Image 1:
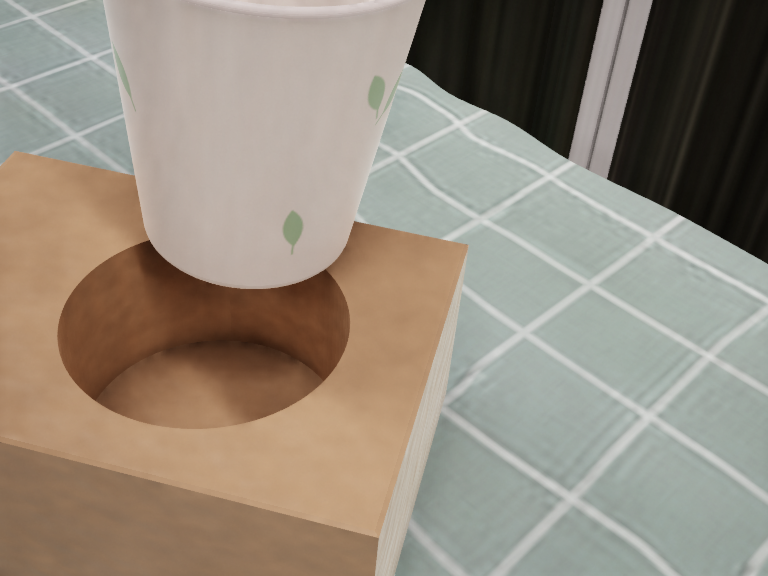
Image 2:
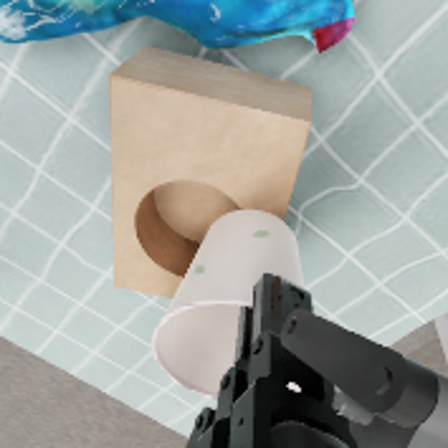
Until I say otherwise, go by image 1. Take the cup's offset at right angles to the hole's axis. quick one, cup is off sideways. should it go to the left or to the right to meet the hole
to the left
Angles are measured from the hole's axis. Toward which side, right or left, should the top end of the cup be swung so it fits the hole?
left
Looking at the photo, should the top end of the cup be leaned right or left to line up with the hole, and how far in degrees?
Left, 4.5°
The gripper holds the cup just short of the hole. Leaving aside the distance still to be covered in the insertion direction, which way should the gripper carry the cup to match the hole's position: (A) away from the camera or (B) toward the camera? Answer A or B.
B
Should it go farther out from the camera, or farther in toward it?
Farther in toward the camera, 32 mm.
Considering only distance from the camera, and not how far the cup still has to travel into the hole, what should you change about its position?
Move it closer to the camera
